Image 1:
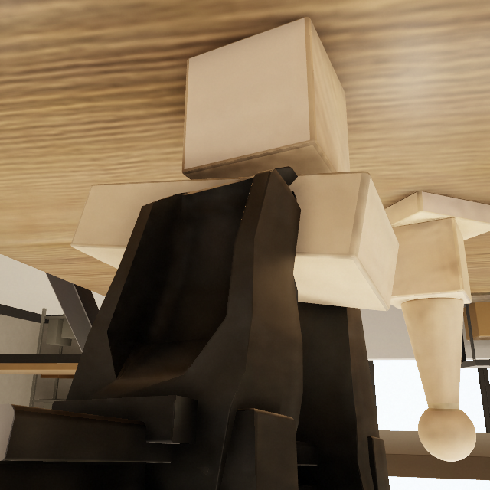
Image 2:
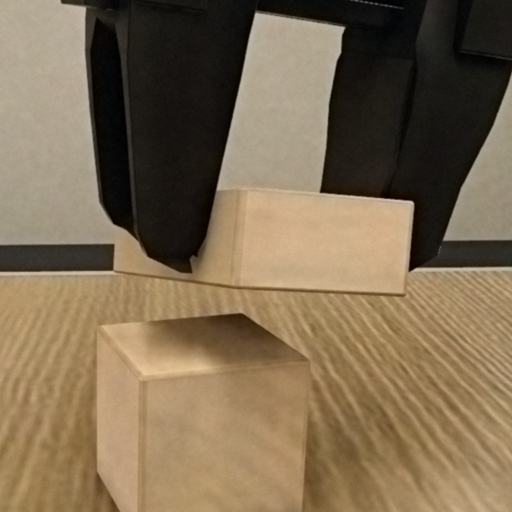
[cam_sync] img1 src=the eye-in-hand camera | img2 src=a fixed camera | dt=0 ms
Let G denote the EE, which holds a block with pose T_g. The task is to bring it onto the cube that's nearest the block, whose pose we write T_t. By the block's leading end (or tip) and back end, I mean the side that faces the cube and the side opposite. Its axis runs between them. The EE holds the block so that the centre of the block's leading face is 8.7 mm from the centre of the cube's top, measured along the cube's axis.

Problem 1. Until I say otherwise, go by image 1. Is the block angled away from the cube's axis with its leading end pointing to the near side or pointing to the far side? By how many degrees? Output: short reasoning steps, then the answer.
If it were straight, the block would be seen about 69° from end-on
It's seen about 68° from end-on
Its back end leans 69 - 68 = 1° to the near side, so its leading end points to the far side
Answer: far side, 1°
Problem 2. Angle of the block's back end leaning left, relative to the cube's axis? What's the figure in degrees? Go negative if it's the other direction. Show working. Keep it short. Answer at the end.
Leading end at [240, 212]
10 mm back along its center line: [228, 257]
If it were straight, that would be at [239, 259]
The difference has a component of 10.8 px left
At about 4.97 px/mm, that's 10.8 / 4.97 = 2.2 mm
Its back end leans asin(2.2 / 10) = 13° that way, so its leading end points right
Answer: +13
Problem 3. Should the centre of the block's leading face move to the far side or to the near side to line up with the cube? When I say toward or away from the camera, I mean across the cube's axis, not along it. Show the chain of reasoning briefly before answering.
Image 1: leading end at [240, 212], cube at [271, 186]
Image 2: leading end at [238, 283], cube at [197, 340]
Let g be the gap along the axis, d the offset away from image 1's camera, and s the offset to the right in image 1
s ≈ -6.7 mm
In image 1 it looks 5.2 mm out along the axis: 0.91 g + 0.41 d + 0.01 s = 5.2
In image 2 it looks 7.1 mm across the axis (right is positive): -1.0 d - 0.1 s = 7.1
Solving: g = 8.7 mm, d = -6.4 mm
Answer: far side
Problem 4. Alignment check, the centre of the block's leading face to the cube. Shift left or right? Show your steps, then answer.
Leading end at [240, 212], cube at [271, 186]
Gap along the axis ≈ 8.7 mm
Pushed straight on, it lands at [240, 174]
Its miss has a component of 30.4 px left
Scale that way ≈ 4.55 px/mm
Offset = 30.4 / 4.55 = 6.7 mm
Answer: right
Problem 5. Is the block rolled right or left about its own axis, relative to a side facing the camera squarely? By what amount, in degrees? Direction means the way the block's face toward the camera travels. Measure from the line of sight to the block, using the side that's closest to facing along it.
left, 34°
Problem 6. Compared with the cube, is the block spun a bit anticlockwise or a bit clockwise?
anticlockwise
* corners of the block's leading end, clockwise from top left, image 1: [89, 183], [368, 169], [403, 243], [168, 236]
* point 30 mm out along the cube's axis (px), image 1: [272, 319]
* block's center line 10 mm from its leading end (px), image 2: [242, 225]
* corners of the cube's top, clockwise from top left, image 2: [94, 324], [243, 310], [314, 359], [140, 378]
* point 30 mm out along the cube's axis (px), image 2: [199, 163]
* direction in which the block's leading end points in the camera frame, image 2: [-0.06, 0.99, 0.15]
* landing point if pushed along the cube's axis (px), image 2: [237, 331]
